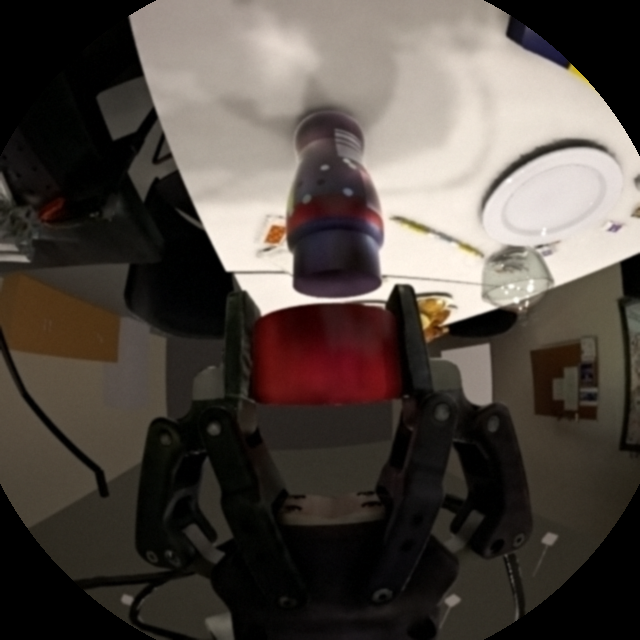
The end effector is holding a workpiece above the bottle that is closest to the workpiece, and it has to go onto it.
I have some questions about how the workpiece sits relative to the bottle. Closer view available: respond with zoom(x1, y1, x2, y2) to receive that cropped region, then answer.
zoom(150, 180, 450, 480)
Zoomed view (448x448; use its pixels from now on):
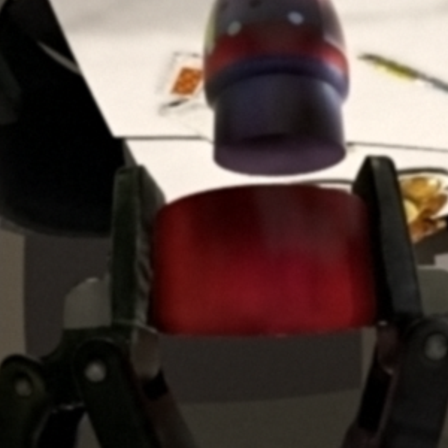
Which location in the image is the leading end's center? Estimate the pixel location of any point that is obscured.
(260, 219)
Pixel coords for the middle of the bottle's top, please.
(280, 159)
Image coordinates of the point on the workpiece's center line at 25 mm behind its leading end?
(263, 322)
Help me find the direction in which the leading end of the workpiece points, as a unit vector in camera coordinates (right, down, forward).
[-0.03, -0.96, 0.29]
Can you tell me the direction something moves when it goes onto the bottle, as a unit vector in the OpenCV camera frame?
[-0.03, -0.98, 0.19]
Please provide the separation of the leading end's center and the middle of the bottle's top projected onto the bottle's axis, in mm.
22.0 mm
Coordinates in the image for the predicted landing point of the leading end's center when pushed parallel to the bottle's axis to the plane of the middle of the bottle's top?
(257, 136)
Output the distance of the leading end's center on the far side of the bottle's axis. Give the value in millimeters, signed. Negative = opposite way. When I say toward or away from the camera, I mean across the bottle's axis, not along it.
-20.2
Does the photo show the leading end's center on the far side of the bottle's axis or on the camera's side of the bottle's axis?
Camera's side
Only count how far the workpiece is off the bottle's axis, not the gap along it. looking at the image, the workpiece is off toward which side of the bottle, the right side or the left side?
the left side
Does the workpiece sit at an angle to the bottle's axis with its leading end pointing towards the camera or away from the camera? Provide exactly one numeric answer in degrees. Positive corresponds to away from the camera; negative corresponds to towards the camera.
6.1
